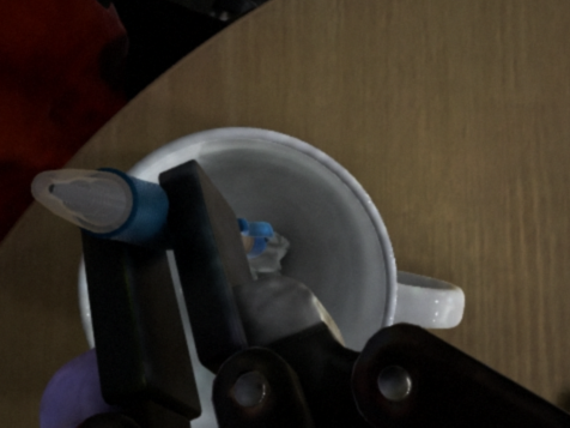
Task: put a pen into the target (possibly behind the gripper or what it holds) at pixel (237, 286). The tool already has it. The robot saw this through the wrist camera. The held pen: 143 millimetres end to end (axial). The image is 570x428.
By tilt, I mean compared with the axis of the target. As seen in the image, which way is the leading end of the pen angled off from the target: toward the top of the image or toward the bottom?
bottom
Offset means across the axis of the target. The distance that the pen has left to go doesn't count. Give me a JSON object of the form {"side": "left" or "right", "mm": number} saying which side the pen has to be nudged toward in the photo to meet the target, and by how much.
{"side": "left", "mm": 10}
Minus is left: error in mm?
10 mm
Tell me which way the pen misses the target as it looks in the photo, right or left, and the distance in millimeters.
Right, 10 millimeters
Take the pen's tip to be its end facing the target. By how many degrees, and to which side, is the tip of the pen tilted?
8° to the right
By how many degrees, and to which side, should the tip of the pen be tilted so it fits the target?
8° to the left
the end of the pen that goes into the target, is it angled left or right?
right
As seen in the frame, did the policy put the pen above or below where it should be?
Above
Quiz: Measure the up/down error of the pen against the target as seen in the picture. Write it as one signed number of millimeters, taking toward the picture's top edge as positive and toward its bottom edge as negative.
+17 mm
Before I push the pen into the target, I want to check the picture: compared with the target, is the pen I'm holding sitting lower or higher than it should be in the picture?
higher
